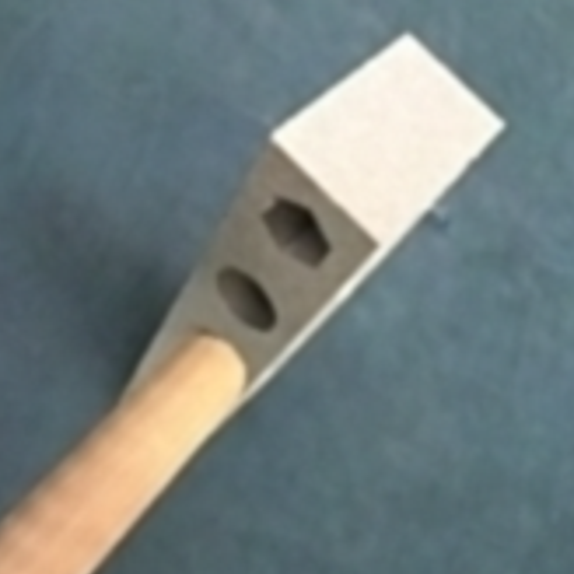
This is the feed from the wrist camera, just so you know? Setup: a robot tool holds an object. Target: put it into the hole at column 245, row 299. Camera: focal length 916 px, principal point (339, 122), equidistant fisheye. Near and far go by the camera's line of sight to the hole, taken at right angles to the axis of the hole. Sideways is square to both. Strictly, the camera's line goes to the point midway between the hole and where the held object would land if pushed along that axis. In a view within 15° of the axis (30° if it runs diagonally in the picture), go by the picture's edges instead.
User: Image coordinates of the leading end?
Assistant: (215, 363)
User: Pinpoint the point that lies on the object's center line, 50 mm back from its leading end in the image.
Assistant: (67, 526)
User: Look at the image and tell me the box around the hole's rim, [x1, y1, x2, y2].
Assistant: [216, 267, 276, 331]
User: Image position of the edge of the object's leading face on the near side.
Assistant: (234, 345)
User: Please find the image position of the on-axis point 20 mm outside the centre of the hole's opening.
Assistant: (181, 355)
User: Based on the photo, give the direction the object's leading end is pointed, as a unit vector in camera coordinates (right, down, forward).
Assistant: [0.35, -0.31, 0.88]
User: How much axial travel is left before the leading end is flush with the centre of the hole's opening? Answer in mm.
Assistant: 21.0 mm
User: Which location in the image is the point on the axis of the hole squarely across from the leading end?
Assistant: (178, 358)
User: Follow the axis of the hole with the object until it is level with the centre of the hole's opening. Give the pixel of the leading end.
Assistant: (284, 300)
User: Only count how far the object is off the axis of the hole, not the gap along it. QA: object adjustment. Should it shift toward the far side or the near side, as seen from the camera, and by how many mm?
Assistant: Far side, 11.7 mm
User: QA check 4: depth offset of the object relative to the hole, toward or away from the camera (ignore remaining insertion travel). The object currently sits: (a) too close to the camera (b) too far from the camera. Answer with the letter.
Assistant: a
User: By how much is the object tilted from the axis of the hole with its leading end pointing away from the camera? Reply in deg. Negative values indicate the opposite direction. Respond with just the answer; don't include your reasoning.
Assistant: +21
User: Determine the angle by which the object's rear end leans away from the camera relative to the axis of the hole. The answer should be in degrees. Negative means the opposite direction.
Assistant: -21
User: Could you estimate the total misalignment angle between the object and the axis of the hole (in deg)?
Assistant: 22°
